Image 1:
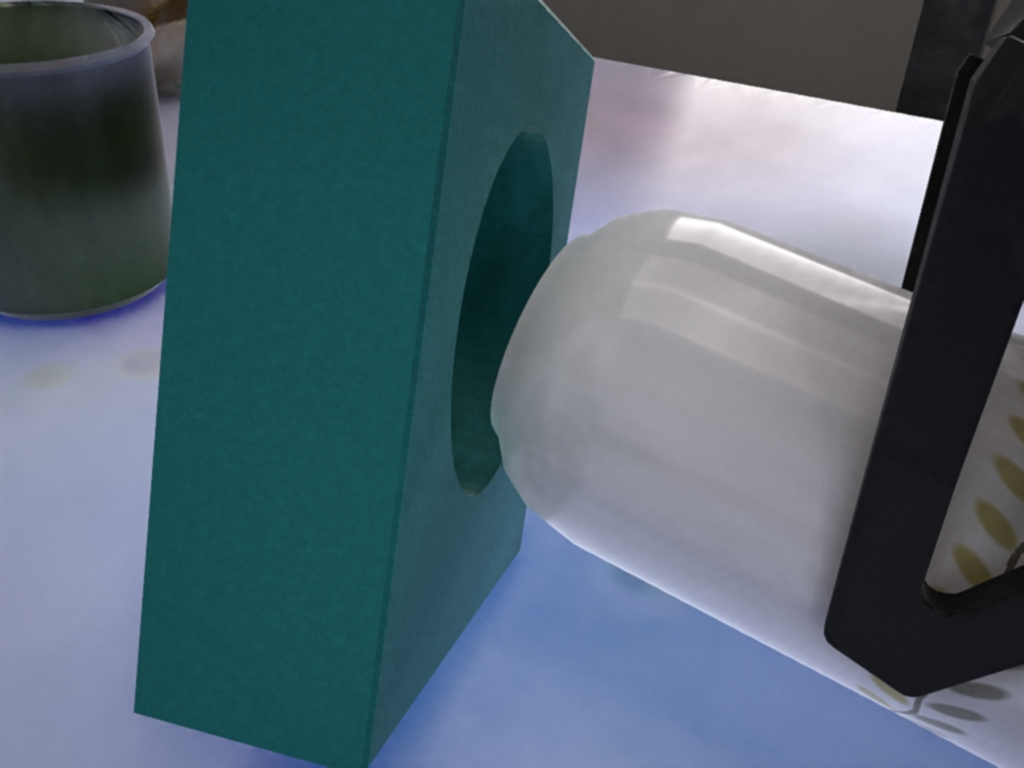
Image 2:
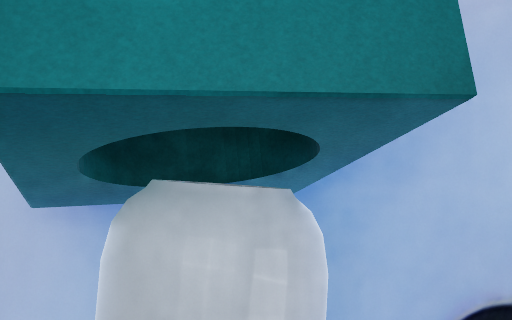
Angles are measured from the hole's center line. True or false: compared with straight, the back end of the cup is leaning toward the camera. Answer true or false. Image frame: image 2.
false
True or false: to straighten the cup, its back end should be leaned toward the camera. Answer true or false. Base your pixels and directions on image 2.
true
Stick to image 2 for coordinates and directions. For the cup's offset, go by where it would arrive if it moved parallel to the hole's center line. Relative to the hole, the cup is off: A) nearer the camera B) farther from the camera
B
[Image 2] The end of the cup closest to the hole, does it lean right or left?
It leans right.
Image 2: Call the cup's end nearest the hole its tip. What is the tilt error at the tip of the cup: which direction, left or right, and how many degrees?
Right, 9°
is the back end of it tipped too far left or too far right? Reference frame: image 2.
left
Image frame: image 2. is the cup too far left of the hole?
no
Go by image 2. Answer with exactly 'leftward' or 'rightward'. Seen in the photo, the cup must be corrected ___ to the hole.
leftward
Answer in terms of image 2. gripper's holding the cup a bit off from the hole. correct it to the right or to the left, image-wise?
to the left
